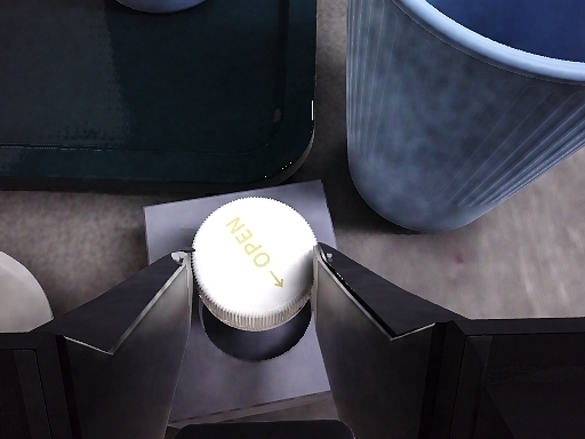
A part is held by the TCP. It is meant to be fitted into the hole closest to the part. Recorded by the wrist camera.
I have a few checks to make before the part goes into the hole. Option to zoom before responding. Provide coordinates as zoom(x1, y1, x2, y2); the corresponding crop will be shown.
zoom(110, 149, 400, 439)
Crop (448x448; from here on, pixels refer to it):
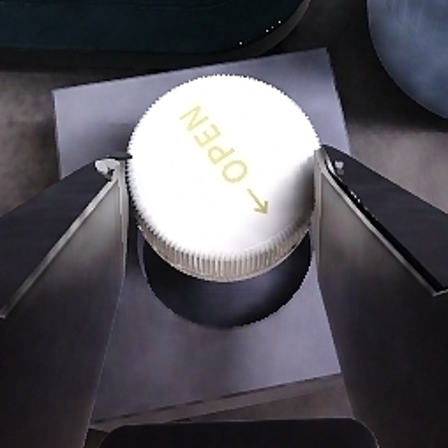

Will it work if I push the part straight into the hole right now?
No. Shift the part 4.3 mm down in the image. Then slide it straight in.
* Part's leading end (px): [225, 192]
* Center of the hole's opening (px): [226, 237]
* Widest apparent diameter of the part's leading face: 181 px
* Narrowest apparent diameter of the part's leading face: 173 px
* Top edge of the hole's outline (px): [228, 154]
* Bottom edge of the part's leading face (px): [223, 282]
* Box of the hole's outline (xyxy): [137, 154, 313, 327]
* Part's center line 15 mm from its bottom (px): [224, 162]
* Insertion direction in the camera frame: [-0.03, 0.38, 0.92]
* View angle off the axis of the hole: 14.1°

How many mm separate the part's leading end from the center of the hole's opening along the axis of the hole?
Unclear when looking along the axis: about 5 to 21 mm. A side view would help.
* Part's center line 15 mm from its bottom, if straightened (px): [222, 162]
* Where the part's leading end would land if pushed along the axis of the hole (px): [227, 214]
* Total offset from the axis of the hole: 4.3 mm
